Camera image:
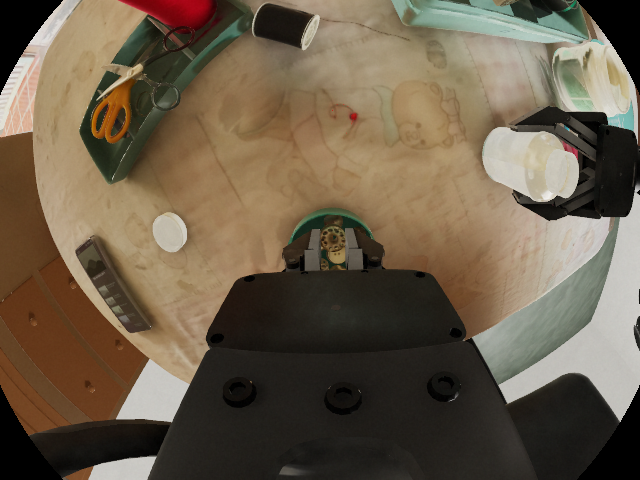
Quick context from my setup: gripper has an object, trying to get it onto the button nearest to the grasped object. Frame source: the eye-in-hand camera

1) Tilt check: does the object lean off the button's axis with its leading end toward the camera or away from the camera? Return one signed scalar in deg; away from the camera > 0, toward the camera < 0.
9
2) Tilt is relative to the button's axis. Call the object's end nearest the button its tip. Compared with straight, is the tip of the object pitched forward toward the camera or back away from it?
The tip is pitched back away from the camera.
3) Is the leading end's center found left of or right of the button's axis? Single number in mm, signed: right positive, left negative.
-2.0
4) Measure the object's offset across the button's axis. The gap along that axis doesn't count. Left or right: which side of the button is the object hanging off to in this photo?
left
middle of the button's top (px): (333, 222)
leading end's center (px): (332, 236)
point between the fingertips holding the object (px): (332, 245)
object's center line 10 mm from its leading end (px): (332, 239)
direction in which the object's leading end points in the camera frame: [0.04, -0.26, 0.96]
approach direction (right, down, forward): [0.02, -0.41, 0.91]
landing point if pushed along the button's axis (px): (331, 221)
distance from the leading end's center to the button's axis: 2.1 mm
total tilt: 9°
